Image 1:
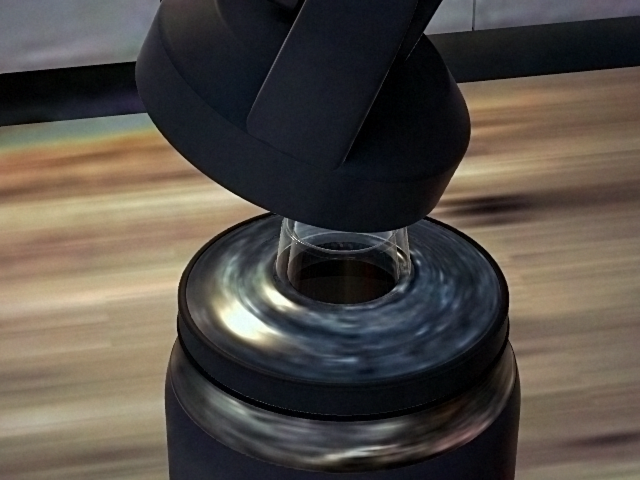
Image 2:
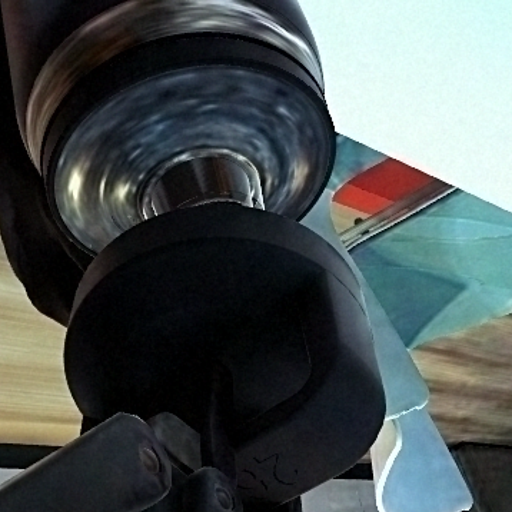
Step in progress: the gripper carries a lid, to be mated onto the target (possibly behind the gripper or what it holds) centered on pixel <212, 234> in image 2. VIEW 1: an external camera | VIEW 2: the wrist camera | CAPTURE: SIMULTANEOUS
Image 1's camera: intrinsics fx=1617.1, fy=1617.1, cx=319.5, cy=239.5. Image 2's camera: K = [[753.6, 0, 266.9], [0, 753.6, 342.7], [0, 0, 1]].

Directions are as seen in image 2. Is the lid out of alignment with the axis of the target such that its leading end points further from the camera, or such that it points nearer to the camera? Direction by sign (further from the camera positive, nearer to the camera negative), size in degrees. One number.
22

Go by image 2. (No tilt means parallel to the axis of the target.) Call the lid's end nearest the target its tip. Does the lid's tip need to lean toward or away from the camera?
It needs to lean toward the camera.

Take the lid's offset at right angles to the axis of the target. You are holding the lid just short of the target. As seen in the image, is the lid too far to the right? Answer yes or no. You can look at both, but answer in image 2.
No

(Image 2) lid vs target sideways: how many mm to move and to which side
4.9 mm, right

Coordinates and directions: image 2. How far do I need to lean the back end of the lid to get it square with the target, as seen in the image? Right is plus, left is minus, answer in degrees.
9°

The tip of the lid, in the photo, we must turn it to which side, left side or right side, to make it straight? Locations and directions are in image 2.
left

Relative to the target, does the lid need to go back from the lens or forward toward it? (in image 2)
Forward toward the lens, 17.5 mm.
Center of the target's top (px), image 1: (344, 221)
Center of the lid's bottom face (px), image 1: (292, 120)
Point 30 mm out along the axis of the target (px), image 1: (345, 103)
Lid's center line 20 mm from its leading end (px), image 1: (327, 50)
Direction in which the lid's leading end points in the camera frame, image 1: [-0.39, 0.73, 0.56]
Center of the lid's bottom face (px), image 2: (221, 334)
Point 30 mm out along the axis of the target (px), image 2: (241, 332)
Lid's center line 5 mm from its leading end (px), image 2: (221, 346)
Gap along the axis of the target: 18.2 mm
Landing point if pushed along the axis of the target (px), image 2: (205, 278)
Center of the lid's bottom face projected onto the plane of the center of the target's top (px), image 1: (293, 189)

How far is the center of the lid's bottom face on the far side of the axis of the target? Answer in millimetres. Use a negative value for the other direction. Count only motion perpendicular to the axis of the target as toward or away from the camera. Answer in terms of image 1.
14.0

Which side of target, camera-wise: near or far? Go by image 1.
Far.
